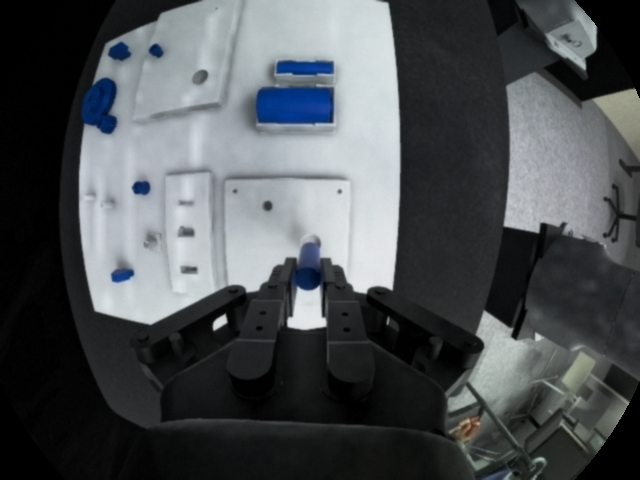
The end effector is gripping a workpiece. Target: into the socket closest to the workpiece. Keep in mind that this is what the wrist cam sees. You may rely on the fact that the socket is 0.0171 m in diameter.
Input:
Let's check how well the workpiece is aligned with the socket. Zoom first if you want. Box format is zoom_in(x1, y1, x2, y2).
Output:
zoom_in(250, 210, 350, 310)
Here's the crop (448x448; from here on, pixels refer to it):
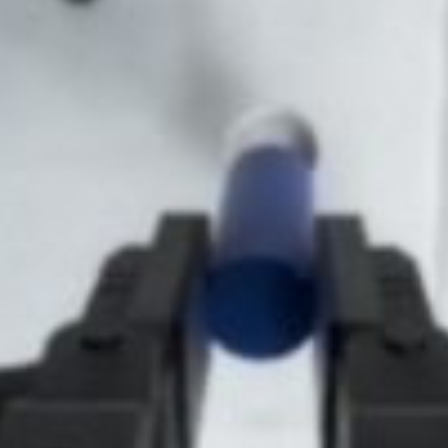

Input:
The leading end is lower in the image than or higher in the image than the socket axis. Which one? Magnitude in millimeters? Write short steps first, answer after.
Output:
Leading end at (269,186), socket at (271,151)
Gap along the axis ≈ 17.1 mm
Pushed straight in, it lands at (269,167)
Its miss has a component of 16.7 px down in the image
Scale that way ≈ 5.11 px/mm
Offset = 16.7 / 5.11 = 3.3 mm
Final answer: 3.3 mm lower

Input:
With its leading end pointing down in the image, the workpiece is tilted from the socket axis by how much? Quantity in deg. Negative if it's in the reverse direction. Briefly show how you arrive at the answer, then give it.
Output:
Leading end at (269,186)
30 mm back along its center line: (263,254)
If it were straight, that would be at (268,228)
The difference has a component of 26.7 px down in the image
At about 6.4 px/mm, that's 26.7 / 6.4 = 4.2 mm
Its tail end leans asin(4.2 / 30) = 8° that way, so its leading end points up in the image
Final answer: -8

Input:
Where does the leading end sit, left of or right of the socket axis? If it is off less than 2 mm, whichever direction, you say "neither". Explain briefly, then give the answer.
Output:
Leading end at (269,186), socket at (271,151)
Gap along the axis ≈ 17.1 mm
Pushed straight in, it lands at (269,167)
Its miss has a component of 2.0 px left
Scale that way ≈ 5.2 px/mm
Offset = 2.0 / 5.2 = 0.4 mm
Final answer: neither
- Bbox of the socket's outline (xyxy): [226, 106, 316, 194]
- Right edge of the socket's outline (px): (316,150)
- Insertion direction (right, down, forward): [-0.04, -0.16, 0.99]
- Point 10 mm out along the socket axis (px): (271,160)
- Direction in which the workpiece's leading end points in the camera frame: [-0.01, -0.30, 0.95]
